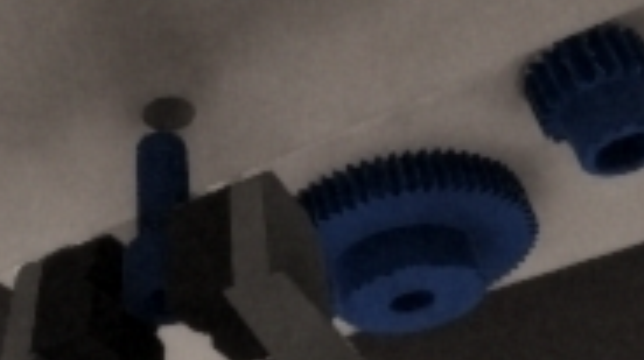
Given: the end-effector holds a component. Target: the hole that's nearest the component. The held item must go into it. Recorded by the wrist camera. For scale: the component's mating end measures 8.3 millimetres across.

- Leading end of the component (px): (161, 147)
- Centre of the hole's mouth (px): (169, 115)
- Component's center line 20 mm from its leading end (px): (167, 250)
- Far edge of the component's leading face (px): (163, 164)
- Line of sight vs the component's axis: 48°
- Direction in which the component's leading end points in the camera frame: [-0.07, -0.73, 0.68]
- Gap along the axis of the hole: 6.8 mm
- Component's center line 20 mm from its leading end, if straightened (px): (170, 255)
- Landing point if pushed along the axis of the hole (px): (159, 115)
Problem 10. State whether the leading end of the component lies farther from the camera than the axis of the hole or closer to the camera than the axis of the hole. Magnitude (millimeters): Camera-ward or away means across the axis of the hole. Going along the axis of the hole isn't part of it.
0.0 mm
